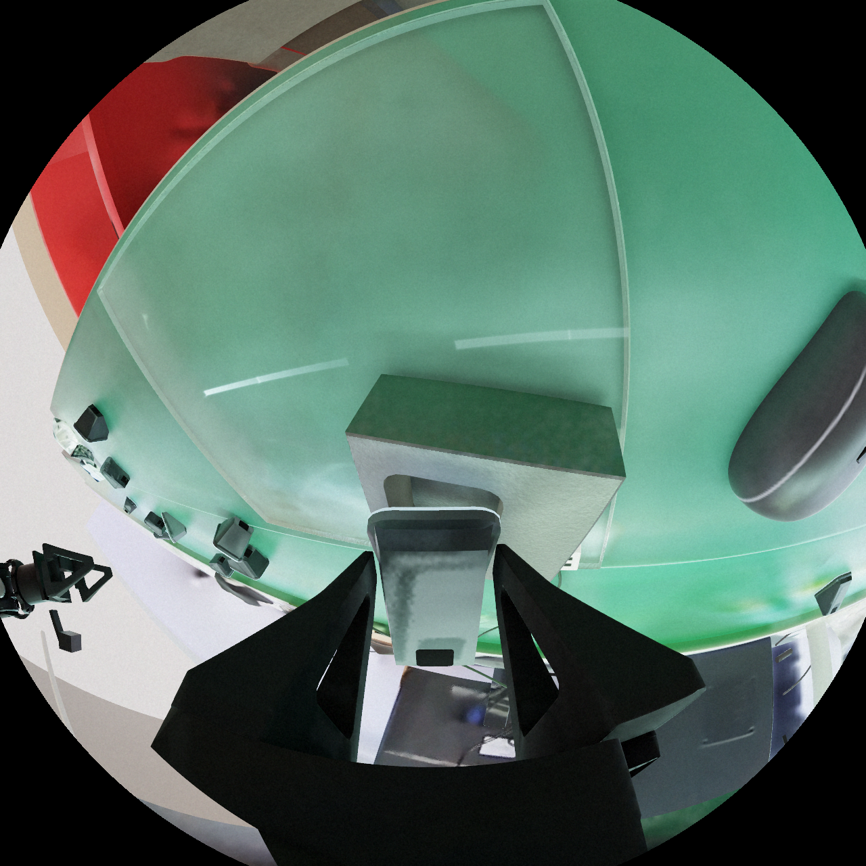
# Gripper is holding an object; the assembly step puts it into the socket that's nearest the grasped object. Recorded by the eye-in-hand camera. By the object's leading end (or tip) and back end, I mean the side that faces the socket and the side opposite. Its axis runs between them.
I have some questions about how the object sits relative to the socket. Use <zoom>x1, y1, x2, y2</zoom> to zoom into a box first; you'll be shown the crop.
<zoom>320, 380, 620, 680</zoom>
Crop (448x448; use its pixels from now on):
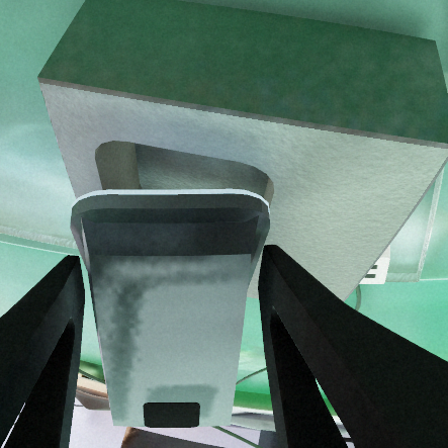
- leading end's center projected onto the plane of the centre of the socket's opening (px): (180, 219)
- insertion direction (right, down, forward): [0.24, -0.68, 0.69]
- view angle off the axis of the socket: 62.8°
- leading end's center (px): (170, 255)
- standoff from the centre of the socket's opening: 11.4 mm
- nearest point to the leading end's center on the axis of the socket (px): (172, 260)
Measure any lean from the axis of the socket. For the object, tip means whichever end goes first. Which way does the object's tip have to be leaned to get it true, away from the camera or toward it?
Toward
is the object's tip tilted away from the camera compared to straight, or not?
yes
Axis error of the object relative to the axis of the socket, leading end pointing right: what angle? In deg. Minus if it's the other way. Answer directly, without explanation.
-14.2
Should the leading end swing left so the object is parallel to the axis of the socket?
no
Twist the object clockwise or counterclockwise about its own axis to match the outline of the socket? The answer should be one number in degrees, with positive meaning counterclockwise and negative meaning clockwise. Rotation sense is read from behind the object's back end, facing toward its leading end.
0.9
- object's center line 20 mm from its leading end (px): (171, 326)
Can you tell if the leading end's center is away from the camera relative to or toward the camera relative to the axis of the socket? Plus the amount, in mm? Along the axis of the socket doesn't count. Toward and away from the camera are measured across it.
3.3 mm toward
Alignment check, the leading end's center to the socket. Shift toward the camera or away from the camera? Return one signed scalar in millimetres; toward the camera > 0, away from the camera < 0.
-3.3
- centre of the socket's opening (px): (182, 225)
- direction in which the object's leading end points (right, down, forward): [0.00, -0.71, 0.71]
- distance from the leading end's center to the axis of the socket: 3.4 mm
